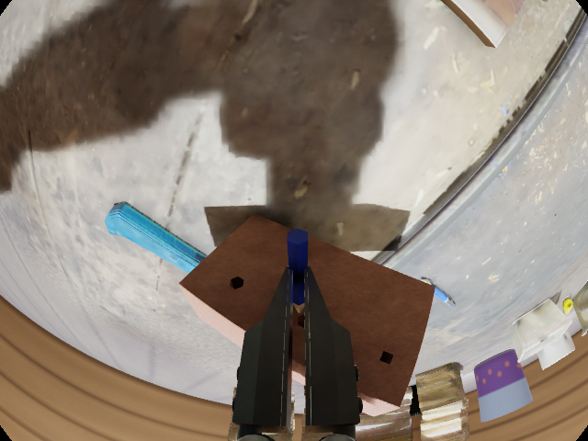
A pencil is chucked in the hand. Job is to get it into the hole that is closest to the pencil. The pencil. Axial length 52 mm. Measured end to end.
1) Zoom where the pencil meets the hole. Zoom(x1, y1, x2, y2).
zoom(260, 250, 360, 350)
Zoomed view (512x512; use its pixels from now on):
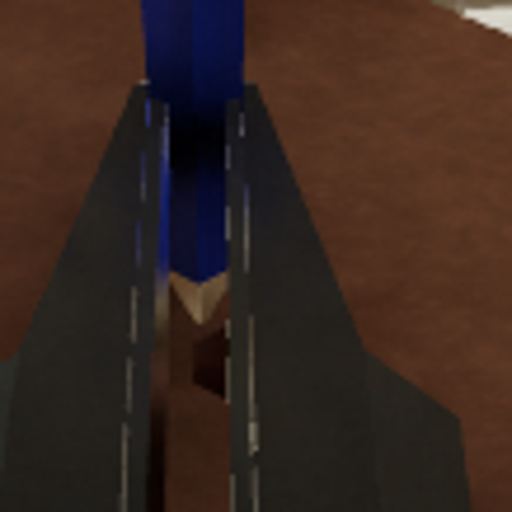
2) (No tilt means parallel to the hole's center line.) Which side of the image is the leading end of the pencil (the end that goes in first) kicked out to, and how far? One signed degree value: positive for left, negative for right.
-2°
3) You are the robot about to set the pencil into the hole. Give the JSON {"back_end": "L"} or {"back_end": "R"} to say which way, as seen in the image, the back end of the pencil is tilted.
{"back_end": "L"}
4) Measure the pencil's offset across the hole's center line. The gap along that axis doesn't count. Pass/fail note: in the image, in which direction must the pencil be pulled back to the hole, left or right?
Right
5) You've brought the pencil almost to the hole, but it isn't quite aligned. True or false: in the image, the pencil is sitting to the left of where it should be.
True
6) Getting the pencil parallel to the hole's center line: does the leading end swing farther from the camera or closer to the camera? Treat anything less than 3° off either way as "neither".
neither
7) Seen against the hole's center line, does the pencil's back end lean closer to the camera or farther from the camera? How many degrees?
Farther, 1°
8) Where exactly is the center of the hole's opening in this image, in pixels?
[232, 362]
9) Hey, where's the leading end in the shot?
[201, 319]
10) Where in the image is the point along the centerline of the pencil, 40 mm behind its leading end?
[194, 50]
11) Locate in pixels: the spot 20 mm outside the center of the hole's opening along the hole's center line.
[240, 262]
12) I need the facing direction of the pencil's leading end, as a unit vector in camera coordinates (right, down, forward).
[0.03, 0.77, 0.64]
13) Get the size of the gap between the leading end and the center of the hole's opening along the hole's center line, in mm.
5.8 mm
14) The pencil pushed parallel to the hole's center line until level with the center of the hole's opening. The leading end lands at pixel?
[200, 345]
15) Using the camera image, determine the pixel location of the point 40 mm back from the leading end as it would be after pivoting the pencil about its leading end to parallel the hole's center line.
[209, 57]
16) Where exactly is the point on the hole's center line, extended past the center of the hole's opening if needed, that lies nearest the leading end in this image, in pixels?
[235, 336]
